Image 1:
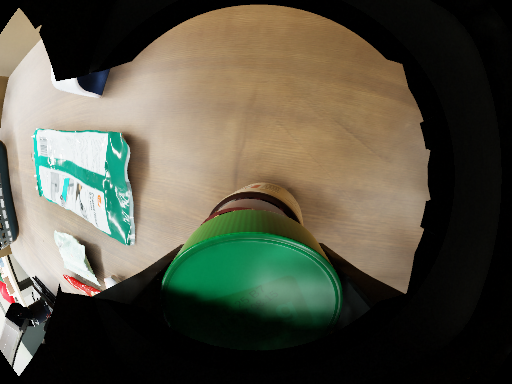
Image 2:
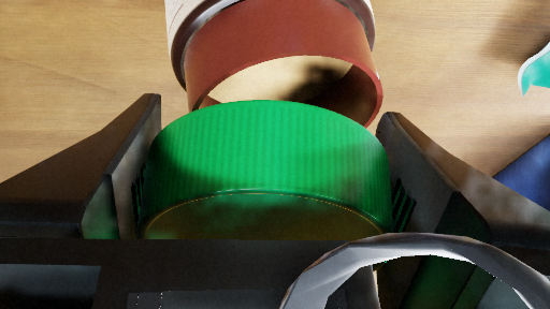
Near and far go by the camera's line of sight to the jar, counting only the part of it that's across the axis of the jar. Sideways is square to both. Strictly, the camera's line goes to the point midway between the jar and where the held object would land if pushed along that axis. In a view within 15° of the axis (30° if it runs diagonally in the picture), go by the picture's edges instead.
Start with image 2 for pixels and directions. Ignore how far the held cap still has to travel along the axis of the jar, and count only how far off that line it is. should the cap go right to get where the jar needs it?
yes
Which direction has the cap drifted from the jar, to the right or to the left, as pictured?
It has drifted to the left.
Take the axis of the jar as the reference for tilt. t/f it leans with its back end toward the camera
true
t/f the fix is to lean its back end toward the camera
false
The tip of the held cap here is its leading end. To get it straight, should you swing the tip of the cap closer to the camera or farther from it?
closer
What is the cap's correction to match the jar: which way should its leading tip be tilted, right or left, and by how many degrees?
Left, 10 degrees
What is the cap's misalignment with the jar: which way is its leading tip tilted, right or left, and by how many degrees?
Right, 10 degrees
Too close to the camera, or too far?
Too close.
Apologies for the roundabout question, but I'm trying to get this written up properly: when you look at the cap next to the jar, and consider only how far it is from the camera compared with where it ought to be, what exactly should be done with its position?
Move it farther from the camera
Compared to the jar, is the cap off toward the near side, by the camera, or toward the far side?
Toward the near side, 1.8 mm.
